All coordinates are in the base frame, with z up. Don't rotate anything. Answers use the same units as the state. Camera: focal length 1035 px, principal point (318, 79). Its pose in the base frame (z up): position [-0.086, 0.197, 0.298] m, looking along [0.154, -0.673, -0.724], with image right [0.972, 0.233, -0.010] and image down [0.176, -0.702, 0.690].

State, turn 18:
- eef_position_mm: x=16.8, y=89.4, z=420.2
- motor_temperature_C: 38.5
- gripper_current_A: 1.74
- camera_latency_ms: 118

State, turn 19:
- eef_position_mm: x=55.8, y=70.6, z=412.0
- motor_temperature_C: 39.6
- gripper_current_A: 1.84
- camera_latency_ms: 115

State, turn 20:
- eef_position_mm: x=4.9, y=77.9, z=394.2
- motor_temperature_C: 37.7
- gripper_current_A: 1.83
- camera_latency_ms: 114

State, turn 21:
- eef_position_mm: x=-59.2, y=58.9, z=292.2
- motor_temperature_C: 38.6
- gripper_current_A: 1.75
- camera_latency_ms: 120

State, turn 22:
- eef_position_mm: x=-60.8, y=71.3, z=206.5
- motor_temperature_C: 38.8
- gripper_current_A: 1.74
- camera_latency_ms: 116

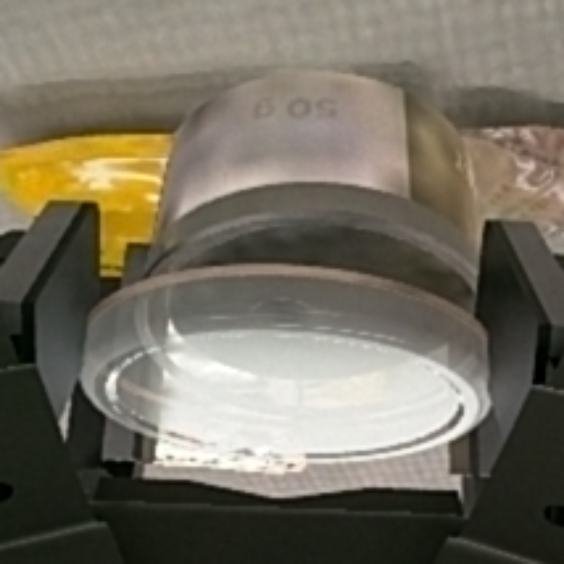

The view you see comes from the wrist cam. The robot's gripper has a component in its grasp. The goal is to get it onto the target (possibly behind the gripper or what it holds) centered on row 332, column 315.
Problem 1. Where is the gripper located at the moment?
x=-60.8, y=71.3, z=206.5
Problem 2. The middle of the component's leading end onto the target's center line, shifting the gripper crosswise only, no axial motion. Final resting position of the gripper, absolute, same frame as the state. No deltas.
x=-55.7, y=66.8, z=206.5
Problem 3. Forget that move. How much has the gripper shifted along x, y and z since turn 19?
x=-116.6, y=0.7, z=-205.5
